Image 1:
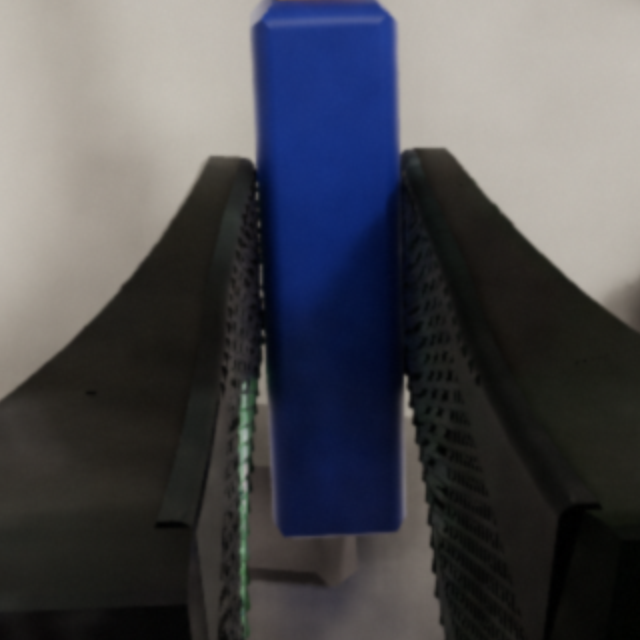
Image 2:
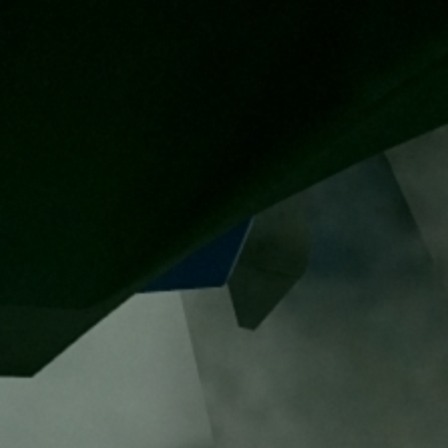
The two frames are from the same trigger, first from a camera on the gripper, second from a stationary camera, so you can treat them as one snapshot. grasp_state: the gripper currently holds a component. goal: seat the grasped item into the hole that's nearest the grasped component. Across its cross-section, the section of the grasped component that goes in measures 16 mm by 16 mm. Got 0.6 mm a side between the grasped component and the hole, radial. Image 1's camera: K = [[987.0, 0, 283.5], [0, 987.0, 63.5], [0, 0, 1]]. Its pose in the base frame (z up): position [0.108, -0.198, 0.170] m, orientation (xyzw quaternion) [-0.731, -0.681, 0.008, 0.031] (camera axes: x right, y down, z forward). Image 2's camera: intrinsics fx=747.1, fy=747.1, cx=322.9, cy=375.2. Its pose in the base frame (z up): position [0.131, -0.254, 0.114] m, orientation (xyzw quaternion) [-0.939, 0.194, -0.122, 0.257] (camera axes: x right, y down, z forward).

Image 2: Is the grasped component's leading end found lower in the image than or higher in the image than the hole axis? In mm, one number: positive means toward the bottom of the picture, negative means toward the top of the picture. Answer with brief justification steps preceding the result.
Leading end at (229, 209), hole at (262, 249)
Gap along the axis ≈ 3.3 mm
Pushed straight in, it lands at (251, 215)
Its miss has a component of 29.9 px toward the top of the picture
Scale that way ≈ 7.85 px/mm
Offset = 29.9 / 7.85 = 3.8 mm
Final answer: -3.8
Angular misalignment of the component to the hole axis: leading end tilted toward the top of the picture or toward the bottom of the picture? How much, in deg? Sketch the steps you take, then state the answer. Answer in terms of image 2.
Leading end at (229, 209)
10 mm back along its center line: (155, 211)
If it were straight, that would be at (158, 189)
The difference has a component of 21.8 px toward the bottom of the picture
At about 8.42 px/mm, that's 21.8 / 8.42 = 2.6 mm
Its back end leans asin(2.6 / 10) = 15° that way, so its leading end points toward the top of the picture
Final answer: Up, 15°
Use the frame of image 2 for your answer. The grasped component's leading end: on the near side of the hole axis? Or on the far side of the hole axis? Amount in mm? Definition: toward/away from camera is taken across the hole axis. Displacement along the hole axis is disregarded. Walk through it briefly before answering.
Image 2: leading end at (229, 209), hole at (262, 249)
Image 1: leading end at (337, 507), hole at (287, 522)
Let g be the gap along the axis, d the offset away from image 2's camera, and s the offset downward in image 2
s ≈ -3.8 mm
In image 2 it looks 5.2 mm out along the axis: 0.85 g + 0.53 d + 0.01 s = 5.2
In image 1 it looks 5.9 mm across the axis (right is positive): 0.69 d - 0.72 s = 5.9
Solving: g = 3.3 mm, d = 4.6 mm
Final answer: Far side, 4.6 mm
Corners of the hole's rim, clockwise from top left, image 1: (224, 462), (352, 473), (358, 588), (214, 576)
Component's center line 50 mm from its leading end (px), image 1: (324, 124)
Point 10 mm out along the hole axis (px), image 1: (295, 464)
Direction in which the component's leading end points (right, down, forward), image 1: [0.04, 0.98, 0.21]
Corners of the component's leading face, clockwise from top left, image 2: (225, 128), (266, 208), (233, 287), (198, 210)
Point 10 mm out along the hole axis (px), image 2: (192, 232)
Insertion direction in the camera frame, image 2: [0.78, 0.10, 0.62]
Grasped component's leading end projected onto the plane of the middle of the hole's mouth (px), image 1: (333, 525)
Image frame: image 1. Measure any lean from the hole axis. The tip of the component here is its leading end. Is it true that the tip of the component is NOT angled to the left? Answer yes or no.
yes
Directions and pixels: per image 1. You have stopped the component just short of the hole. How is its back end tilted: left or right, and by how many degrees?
Left, 10°
